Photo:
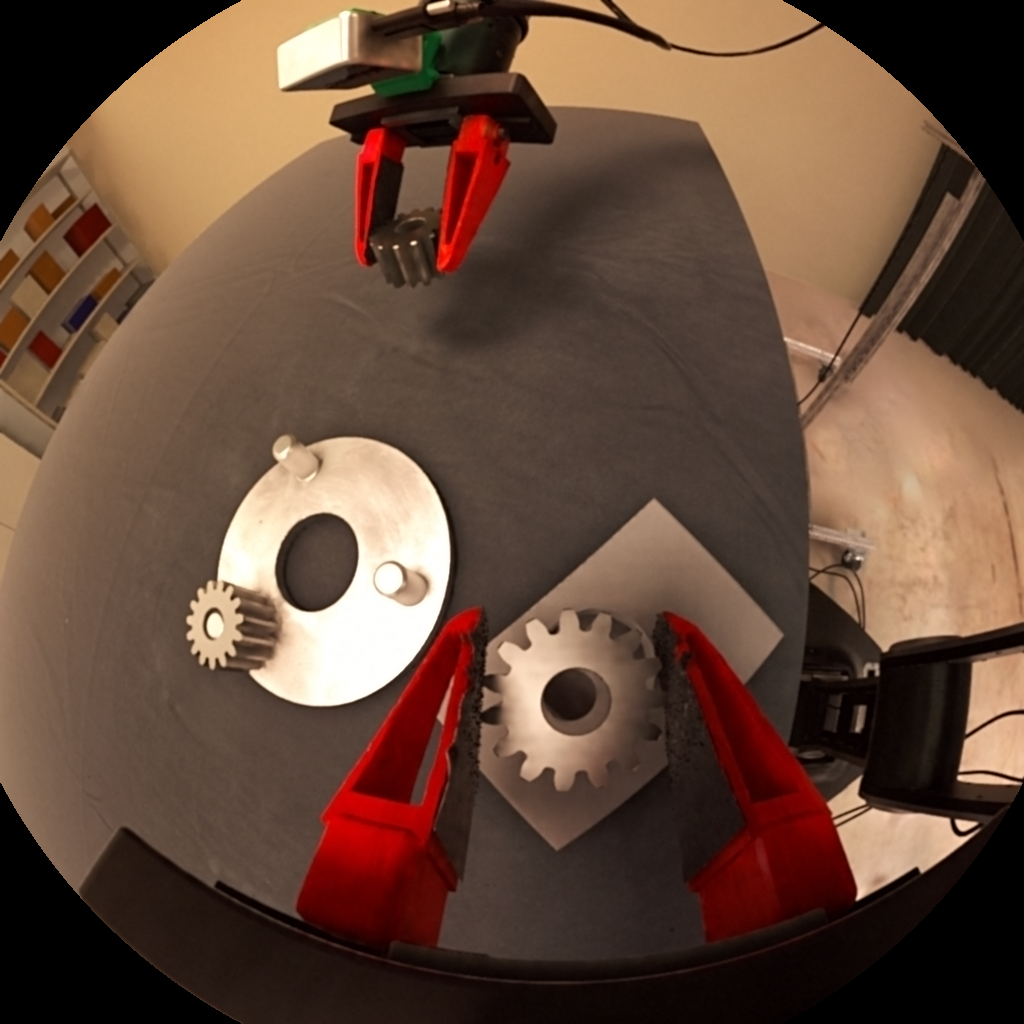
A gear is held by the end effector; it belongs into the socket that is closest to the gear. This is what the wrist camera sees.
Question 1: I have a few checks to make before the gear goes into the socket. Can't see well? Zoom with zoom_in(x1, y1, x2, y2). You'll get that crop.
zoom_in(400, 560, 690, 850)
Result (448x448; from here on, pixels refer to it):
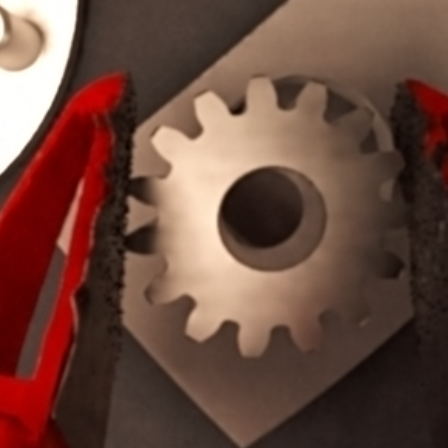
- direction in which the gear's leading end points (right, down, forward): [0.09, 0.39, 0.92]
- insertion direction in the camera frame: [0.10, 0.37, 0.92]
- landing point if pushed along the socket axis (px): x=257, y=198
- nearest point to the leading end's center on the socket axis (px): x=319, y=170

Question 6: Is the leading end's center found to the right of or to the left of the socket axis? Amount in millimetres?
11 mm left
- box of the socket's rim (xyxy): [205, 75, 395, 262]
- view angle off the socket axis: 5.9°

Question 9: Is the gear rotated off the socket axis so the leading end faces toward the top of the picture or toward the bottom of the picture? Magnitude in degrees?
1.0° down

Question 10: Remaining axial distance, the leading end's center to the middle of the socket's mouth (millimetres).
Unclear when looking along the axis: probably 24 to 40 mm. A side view would help.
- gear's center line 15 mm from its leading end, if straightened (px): x=266, y=215
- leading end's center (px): x=262, y=208
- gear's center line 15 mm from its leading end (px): x=267, y=214

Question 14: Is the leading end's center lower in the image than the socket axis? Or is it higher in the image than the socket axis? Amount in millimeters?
7 mm lower
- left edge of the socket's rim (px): x=204, y=172
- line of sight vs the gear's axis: 4.6°
